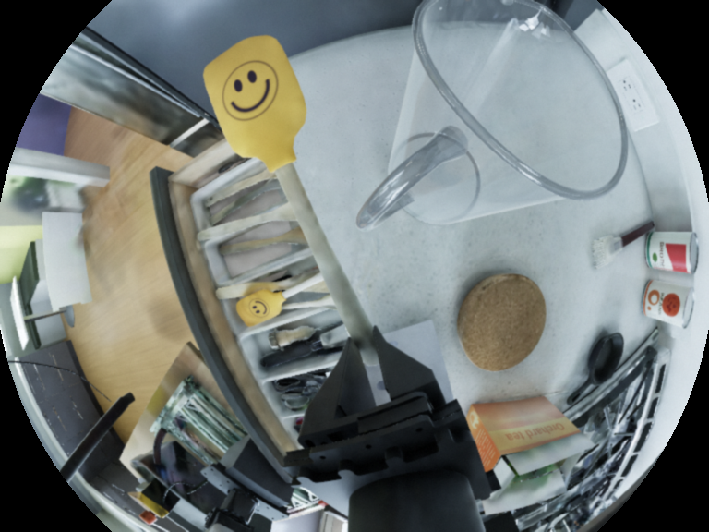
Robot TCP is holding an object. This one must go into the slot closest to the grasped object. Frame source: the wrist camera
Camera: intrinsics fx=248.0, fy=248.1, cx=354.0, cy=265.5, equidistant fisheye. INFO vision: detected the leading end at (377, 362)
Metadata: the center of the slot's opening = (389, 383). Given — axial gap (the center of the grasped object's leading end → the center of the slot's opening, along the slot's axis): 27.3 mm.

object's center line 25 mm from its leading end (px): (365, 339)
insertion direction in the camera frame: [0.39, 0.80, 0.45]
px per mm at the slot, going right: 1.2
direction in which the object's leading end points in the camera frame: [0.38, 0.86, 0.34]
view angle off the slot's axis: 36°
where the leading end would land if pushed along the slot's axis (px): (388, 380)
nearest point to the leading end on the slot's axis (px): (378, 365)
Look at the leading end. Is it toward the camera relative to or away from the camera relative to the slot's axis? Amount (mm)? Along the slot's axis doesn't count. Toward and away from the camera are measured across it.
3.1 mm away
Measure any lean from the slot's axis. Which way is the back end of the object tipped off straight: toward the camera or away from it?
The back end is tipped away from the camera.
